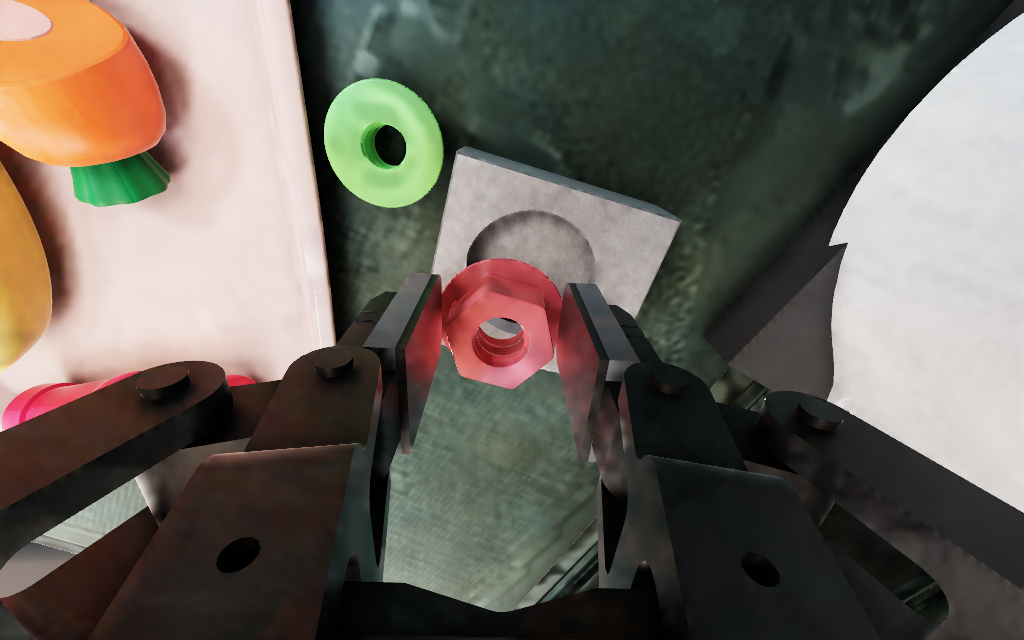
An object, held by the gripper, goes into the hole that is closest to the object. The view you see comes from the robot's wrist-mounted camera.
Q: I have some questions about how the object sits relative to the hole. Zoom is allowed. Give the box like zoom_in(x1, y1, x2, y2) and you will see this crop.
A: zoom_in(330, 120, 660, 450)
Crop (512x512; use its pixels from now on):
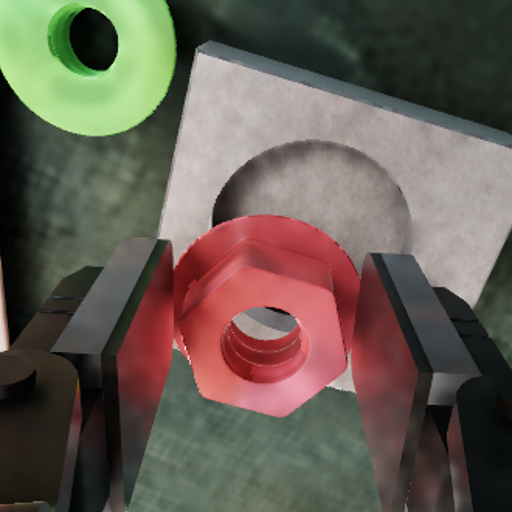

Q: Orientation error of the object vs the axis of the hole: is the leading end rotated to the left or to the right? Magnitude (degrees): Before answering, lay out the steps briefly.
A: Leading end at (265, 308)
10 mm back along its center line: (264, 336)
If it were straight, that would be at (263, 337)
The difference has a component of 1.0 px to the right
At about 6.47 px/mm, that's 1.0 / 6.47 = 0.2 mm
Its tail end leans asin(0.2 / 10) = 1° that way, so its leading end points to the left
So: 1° left

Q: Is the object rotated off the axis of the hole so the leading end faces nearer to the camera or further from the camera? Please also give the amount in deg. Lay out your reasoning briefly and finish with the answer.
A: If it were straight, the object would be seen about 26° from end-on
It's seen about 26° from end-on
Its tail end leans 26 - 26 = 0°
So: 0°

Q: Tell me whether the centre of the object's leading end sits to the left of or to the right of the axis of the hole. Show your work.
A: Leading end at (265, 308), hole at (310, 244)
Gap along the axis ≈ 17.6 mm
Pushed straight in, it lands at (267, 268)
Its miss has a component of 42.9 px to the left
Scale that way ≈ 5.2 px/mm
Offset = 42.9 / 5.2 = 8.2 mm
So: Left

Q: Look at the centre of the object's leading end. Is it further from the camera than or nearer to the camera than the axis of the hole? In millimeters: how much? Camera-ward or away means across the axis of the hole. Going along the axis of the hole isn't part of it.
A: 4.7 mm further

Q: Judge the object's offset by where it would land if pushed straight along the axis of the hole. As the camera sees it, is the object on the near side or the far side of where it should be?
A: the far side

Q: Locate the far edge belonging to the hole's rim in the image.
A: (310, 334)

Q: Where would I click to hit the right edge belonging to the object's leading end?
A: (363, 305)

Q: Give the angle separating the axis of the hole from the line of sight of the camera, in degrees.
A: 21

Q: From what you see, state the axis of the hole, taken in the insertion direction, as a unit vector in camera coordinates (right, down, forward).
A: [0.00, -0.44, 0.90]

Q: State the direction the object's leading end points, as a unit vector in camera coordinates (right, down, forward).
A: [-0.01, -0.43, 0.90]
